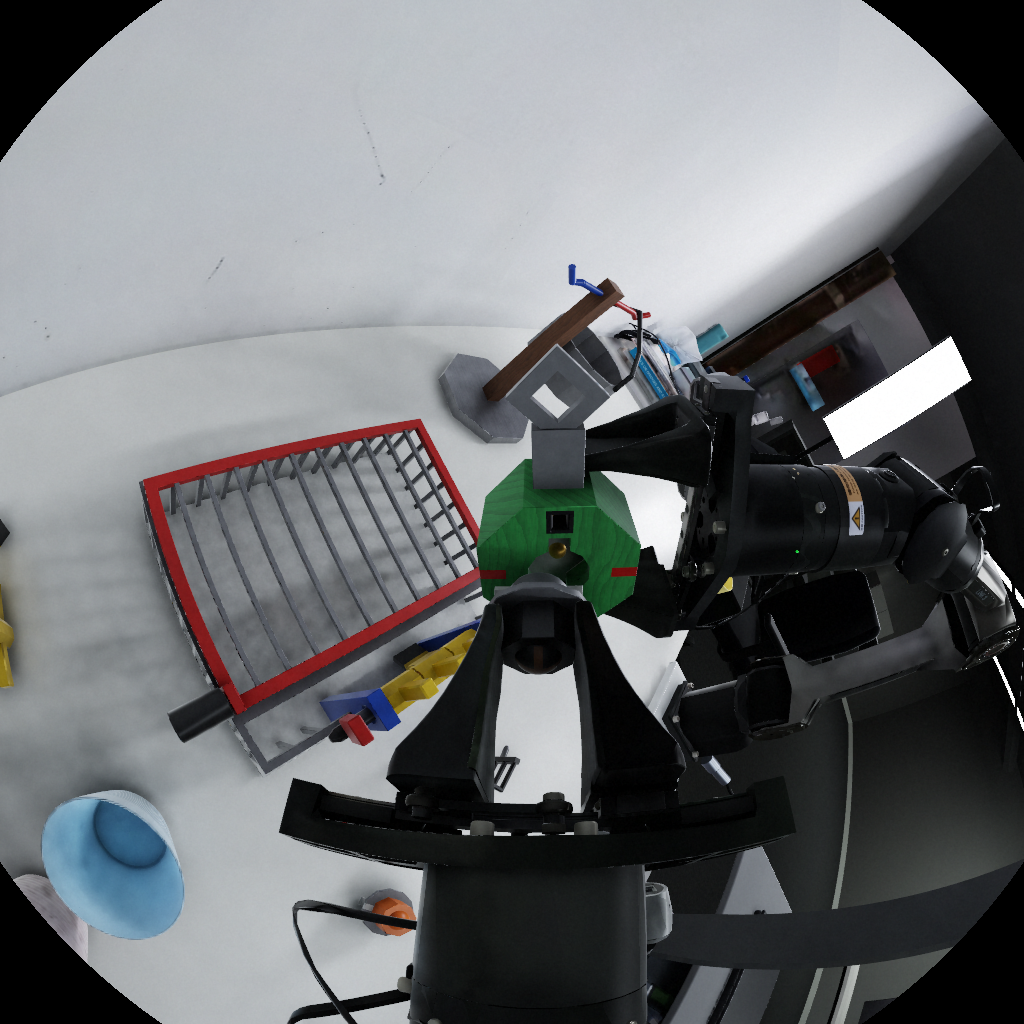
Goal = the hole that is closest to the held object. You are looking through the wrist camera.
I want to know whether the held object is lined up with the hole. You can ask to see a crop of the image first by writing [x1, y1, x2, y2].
[430, 510, 650, 730]
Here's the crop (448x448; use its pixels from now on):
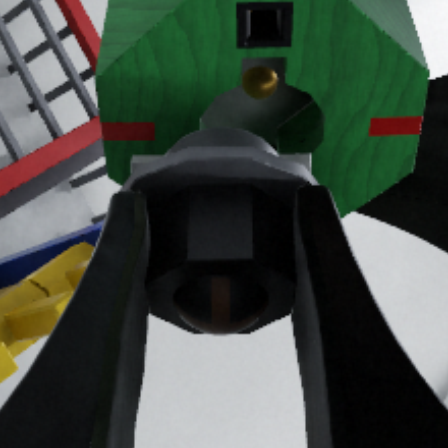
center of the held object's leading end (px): x=221, y=161
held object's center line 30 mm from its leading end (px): x=220, y=290
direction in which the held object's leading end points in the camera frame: [0.04, -0.64, 0.77]
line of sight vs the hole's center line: 42°
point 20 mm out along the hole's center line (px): x=267, y=201
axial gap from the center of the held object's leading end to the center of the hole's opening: 7.0 mm
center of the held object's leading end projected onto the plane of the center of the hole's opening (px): x=221, y=137
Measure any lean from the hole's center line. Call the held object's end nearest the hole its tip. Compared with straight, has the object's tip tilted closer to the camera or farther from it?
Closer to the camera.
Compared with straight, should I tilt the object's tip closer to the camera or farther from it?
Farther from the camera.
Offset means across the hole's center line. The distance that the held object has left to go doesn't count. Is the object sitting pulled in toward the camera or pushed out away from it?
Pushed out away from the camera, 2.0 mm.
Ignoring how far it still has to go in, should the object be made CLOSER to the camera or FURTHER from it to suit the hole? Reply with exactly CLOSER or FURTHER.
CLOSER
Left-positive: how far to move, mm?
-8.6 mm
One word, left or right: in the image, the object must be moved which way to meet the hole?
right
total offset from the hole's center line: 8.8 mm
